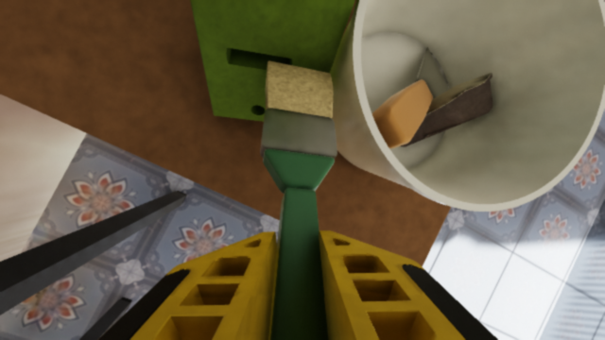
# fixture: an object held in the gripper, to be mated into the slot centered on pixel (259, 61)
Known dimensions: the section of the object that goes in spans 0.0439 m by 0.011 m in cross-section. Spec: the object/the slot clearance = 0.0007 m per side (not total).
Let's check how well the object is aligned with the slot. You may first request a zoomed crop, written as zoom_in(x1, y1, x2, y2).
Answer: zoom_in(160, 0, 480, 320)
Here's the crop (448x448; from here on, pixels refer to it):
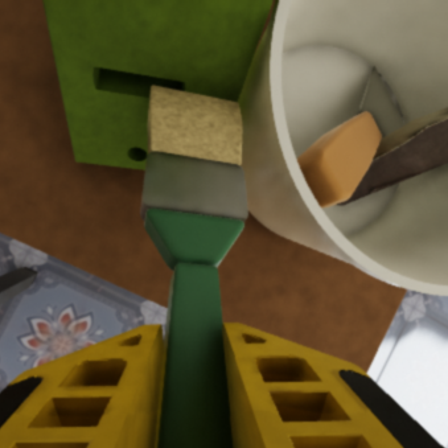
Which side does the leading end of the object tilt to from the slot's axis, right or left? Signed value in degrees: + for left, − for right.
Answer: -1.1
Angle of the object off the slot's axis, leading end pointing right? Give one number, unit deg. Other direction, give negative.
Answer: 1.1
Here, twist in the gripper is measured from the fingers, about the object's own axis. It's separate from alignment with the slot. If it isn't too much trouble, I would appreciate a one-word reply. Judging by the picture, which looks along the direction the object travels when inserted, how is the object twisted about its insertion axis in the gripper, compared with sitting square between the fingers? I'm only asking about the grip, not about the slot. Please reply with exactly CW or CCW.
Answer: CW
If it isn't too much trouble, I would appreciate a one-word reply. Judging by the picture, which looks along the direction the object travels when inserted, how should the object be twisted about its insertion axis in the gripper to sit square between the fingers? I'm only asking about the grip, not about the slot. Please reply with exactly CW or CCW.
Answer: CCW
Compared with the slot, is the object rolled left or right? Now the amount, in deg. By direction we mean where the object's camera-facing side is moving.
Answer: right, 1.5°
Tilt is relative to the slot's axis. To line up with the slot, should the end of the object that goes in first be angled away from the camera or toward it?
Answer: toward
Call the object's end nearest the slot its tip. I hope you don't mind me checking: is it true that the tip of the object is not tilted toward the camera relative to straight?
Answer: Yes
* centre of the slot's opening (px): (140, 85)
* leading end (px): (195, 98)
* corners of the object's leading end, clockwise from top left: (151, 83), (239, 101), (235, 111), (150, 94)
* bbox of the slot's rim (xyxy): [92, 66, 186, 103]
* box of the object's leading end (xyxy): [150, 83, 239, 111]
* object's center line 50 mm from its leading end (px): (194, 173)
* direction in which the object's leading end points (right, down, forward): [0.00, -0.85, 0.53]
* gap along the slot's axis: 9 mm
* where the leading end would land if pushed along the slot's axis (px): (195, 86)
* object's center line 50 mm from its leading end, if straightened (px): (196, 177)
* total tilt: 2.7°
